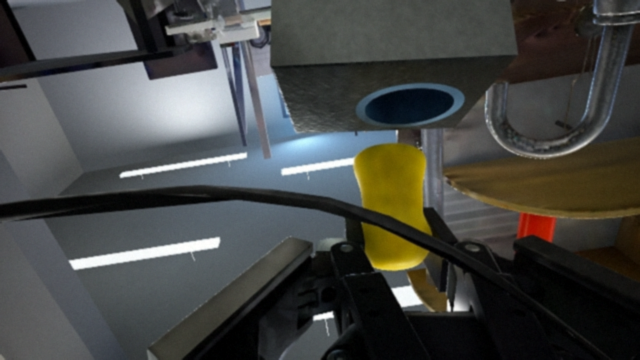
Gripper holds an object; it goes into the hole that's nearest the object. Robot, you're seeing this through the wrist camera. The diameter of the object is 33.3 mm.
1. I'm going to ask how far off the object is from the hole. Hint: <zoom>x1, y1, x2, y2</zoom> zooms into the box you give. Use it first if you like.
<zoom>250, 80, 510, 340</zoom>
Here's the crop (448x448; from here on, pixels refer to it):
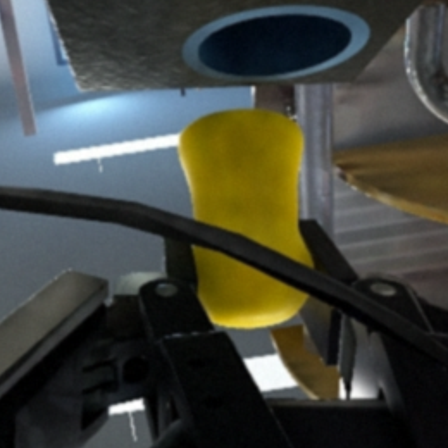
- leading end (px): [237, 133]
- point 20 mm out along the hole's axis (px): [278, 132]
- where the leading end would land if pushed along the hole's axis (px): [235, 94]
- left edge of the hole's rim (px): [196, 56]

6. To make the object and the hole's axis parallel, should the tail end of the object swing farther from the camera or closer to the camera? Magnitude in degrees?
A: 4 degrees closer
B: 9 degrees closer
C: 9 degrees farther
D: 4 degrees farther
C

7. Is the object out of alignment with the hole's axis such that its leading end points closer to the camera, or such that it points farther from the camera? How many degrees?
farther, 9 degrees
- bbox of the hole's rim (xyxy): [198, 14, 351, 76]
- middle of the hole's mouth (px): [271, 48]
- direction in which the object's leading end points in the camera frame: [0.01, -0.93, 0.37]
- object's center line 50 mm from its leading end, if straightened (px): [248, 321]

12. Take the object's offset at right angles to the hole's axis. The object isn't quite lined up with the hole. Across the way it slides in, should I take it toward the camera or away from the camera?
toward

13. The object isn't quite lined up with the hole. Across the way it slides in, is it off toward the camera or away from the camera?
away

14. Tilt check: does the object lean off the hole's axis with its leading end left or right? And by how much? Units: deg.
left, 1 degree

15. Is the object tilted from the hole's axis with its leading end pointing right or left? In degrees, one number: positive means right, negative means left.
-1
